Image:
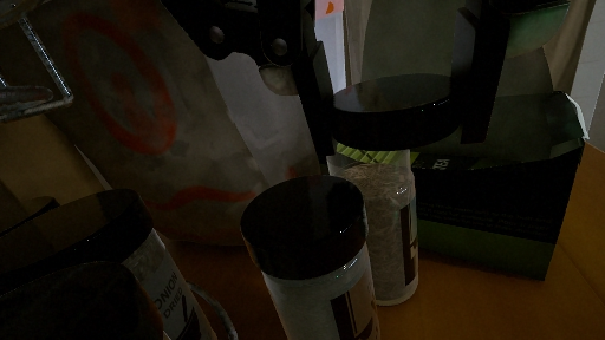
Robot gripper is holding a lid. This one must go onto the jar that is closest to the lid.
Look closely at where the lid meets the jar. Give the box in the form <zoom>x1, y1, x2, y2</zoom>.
<zoom>270, 60, 550, 340</zoom>
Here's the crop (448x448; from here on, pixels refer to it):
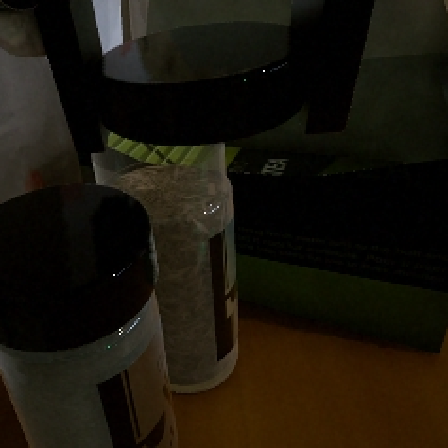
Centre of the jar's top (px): (159, 185)
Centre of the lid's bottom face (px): (194, 101)
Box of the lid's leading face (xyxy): [100, 68, 304, 147]
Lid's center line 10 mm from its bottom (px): (192, 60)
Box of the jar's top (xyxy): [95, 157, 229, 222]
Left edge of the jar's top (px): (95, 191)
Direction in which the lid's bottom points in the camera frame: [0.21, 0.85, 0.49]
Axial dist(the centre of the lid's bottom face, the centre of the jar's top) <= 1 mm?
No
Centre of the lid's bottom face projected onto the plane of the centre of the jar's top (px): (202, 216)
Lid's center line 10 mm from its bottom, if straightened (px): (190, 59)
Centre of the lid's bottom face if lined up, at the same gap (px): (147, 86)
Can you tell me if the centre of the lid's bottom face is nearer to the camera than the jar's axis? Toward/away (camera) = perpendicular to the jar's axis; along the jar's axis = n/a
Yes
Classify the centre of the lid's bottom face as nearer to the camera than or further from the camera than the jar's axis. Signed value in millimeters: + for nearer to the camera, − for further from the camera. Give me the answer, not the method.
19.4
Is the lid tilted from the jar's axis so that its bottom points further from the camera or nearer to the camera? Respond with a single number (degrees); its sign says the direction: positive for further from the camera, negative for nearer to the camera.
4.2
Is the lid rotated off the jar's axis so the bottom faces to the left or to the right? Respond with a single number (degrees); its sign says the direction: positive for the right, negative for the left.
-1.4
